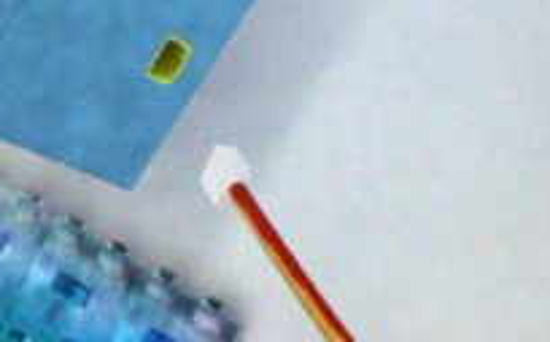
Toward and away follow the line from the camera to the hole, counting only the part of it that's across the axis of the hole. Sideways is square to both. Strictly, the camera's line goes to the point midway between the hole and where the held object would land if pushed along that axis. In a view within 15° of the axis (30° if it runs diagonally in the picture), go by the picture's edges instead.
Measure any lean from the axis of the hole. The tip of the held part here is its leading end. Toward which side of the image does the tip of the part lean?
Right
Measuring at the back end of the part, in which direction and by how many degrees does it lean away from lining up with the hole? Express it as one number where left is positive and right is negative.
+9°
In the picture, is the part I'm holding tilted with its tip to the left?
No
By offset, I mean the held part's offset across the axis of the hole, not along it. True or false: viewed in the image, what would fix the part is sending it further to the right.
True
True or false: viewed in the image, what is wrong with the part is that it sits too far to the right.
False
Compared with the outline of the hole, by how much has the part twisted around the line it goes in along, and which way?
Anticlockwise, 20°.
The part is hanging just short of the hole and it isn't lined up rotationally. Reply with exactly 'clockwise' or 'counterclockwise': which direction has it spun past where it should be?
counterclockwise
